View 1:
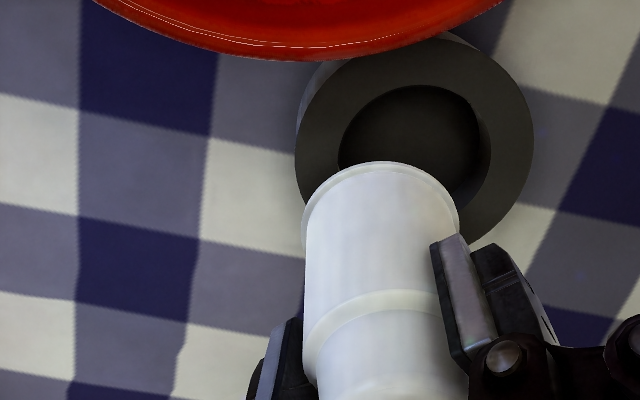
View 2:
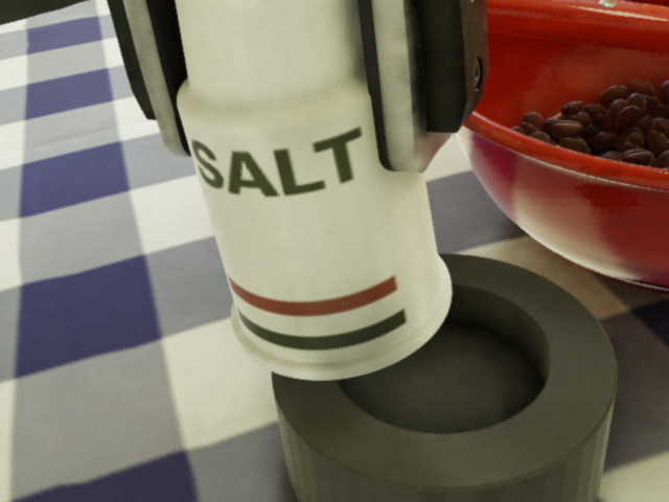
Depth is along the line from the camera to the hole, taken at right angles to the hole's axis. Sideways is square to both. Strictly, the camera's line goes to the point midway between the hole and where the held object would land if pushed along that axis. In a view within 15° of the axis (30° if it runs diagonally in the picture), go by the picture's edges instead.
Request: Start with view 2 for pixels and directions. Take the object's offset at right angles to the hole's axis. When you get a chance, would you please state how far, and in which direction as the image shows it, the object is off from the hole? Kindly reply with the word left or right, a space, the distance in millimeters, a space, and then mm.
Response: left 20 mm

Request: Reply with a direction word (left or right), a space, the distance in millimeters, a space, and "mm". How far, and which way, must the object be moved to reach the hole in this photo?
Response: right 20 mm

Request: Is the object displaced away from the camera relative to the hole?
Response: Yes

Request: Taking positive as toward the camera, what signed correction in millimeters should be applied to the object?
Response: +1 mm

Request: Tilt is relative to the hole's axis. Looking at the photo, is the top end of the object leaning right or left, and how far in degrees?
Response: Left, 5°
